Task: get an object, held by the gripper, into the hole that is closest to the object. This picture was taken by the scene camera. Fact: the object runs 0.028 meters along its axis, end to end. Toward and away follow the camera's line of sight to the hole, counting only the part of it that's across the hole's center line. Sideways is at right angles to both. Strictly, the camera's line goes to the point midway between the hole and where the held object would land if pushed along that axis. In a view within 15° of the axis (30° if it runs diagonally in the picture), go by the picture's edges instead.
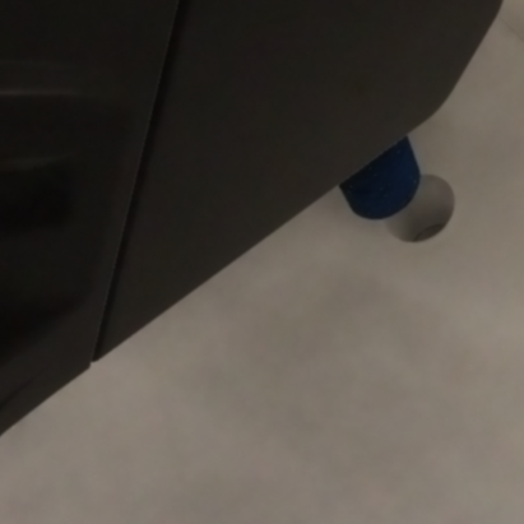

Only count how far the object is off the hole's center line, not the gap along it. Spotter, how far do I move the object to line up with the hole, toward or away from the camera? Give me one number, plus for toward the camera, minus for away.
-5 mm
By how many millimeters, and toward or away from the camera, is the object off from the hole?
5 mm toward the camera.
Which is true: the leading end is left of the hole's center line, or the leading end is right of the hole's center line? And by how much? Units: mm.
Left, 2 mm
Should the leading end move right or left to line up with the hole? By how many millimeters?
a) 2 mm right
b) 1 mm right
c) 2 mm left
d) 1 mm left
a
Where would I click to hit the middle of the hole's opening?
(418, 207)
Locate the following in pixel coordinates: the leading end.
(382, 185)
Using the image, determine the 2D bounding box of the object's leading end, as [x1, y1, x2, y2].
[346, 150, 421, 220]
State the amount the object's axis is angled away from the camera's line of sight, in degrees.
34.7°
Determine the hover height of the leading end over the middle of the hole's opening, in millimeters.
16 mm
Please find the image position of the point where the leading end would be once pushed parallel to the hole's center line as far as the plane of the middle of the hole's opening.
(415, 249)
